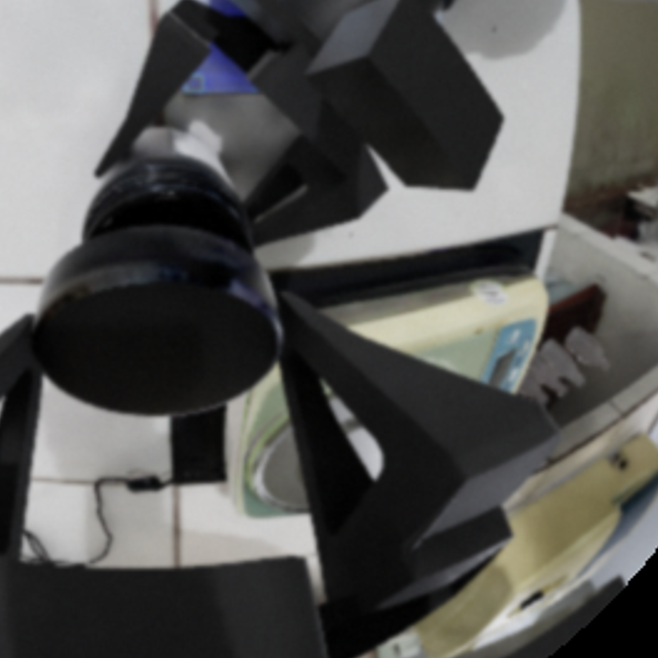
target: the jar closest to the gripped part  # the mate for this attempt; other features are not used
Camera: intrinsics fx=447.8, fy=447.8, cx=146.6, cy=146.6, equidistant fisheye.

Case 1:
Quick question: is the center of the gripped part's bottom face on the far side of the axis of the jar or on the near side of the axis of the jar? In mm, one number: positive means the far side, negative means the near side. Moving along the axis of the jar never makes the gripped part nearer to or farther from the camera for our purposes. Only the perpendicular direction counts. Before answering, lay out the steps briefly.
Leading end at x=156, y=314, jar at x=167, y=275
Gap along the axis ≈ 23.1 mm
Pushed straight on, it lands at x=156, y=274
Its miss has a component of 1.6 px to the near side
Scale that way ≈ 2.65 px/mm
Offset = 1.6 / 2.65 = 0.6 mm
So: -0.6
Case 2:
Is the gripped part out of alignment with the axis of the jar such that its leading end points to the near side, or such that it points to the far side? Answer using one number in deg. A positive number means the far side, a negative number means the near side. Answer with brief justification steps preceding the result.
Leading end at x=156, y=314
10 mm back along its center line: x=157, y=342
If it were straight, that would be at x=156, y=335
The difference has a component of 7.8 px to the far side
At about 2.95 px/mm, that's 7.8 / 2.95 = 2.6 mm
Its rear end leans asin(2.6 / 10) = 15° that way, so its leading end points to the near side
So: -15
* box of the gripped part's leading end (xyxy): [41, 224, 272, 375]
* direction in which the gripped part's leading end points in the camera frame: [-0.01, -0.48, 0.88]
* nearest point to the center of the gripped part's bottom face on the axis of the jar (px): x=169, y=315
